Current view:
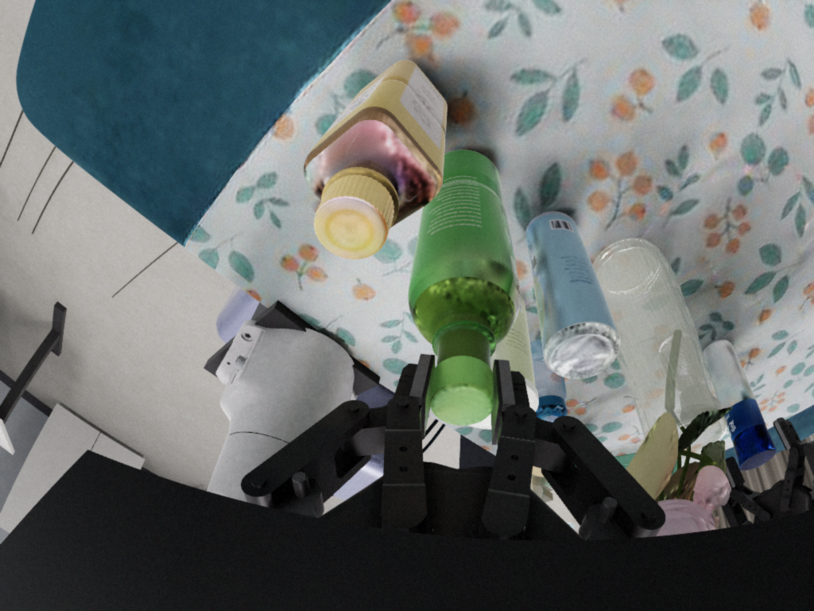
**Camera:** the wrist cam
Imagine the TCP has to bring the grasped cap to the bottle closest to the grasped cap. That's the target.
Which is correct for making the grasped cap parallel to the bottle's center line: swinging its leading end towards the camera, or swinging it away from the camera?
Towards
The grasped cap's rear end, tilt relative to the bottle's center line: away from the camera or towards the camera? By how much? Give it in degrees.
Towards, 7°
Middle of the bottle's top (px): (463, 373)
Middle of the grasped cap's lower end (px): (462, 378)
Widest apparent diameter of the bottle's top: 54 px
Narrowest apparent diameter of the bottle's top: 34 px
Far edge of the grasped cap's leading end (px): (462, 399)
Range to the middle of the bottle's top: 20.3 cm
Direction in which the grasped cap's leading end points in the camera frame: [0.11, -0.58, 0.81]
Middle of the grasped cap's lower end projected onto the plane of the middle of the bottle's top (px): (462, 374)
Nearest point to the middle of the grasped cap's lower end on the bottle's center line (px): (463, 377)
